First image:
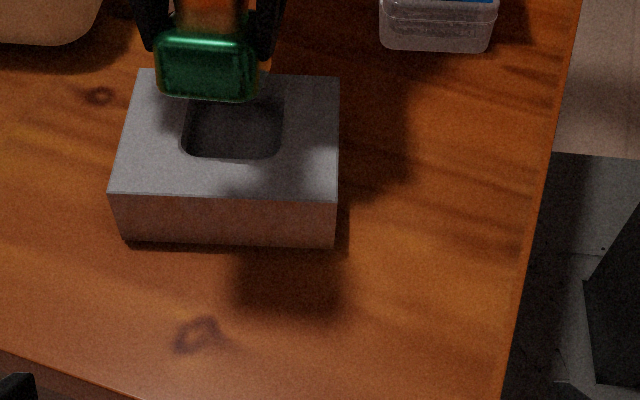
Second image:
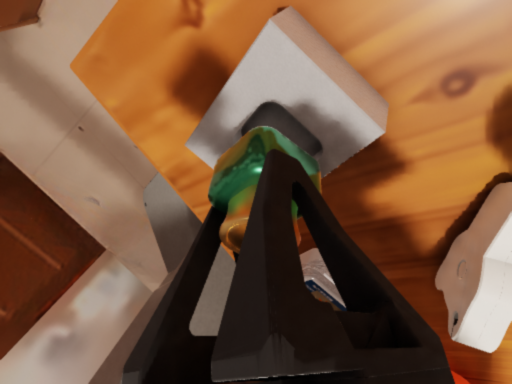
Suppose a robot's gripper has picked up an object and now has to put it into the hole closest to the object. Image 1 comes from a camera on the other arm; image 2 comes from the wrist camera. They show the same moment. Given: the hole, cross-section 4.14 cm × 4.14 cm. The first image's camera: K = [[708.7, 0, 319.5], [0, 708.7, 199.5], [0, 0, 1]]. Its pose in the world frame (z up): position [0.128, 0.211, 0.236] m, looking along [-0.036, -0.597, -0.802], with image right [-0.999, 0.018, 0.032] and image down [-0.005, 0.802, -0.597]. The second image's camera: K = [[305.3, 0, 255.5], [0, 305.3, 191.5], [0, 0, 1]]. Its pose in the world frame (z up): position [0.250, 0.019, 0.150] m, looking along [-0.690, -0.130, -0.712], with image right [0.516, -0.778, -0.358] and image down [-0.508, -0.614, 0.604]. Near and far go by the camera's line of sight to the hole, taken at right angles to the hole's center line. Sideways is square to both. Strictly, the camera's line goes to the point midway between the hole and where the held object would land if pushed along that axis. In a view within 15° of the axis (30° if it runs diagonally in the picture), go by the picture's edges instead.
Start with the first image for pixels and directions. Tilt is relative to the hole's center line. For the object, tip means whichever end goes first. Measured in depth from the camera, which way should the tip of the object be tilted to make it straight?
Away from the camera
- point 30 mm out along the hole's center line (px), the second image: (255, 179)
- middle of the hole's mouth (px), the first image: (234, 121)
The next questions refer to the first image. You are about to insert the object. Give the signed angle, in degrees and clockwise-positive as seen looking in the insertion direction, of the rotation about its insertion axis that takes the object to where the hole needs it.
-6°
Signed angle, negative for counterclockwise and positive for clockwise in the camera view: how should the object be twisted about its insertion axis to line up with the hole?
-6°
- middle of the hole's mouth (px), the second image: (275, 147)
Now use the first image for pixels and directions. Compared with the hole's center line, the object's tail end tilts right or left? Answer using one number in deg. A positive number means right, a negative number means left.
+3
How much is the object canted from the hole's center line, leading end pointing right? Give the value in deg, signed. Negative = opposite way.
-3
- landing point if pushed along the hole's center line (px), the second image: (281, 140)
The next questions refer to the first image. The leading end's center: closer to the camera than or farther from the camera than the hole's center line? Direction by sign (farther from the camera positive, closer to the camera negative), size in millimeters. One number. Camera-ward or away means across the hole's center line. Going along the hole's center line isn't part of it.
+1.0
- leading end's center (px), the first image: (216, 80)
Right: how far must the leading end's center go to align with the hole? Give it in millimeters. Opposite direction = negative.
+5.5
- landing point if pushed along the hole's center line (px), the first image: (220, 120)
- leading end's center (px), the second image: (266, 164)
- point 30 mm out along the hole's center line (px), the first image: (228, 68)
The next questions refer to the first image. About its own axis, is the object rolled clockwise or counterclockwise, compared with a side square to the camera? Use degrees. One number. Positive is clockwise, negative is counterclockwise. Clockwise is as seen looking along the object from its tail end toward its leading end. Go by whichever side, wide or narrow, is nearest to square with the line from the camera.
+15
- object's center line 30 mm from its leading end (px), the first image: (212, 6)
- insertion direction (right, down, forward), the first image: [-0.03, 0.60, 0.80]
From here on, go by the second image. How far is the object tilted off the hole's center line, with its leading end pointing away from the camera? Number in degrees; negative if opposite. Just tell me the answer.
-4
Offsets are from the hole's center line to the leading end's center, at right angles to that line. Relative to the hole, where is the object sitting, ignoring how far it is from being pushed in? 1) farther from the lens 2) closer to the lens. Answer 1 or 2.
2
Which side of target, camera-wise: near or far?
Near.
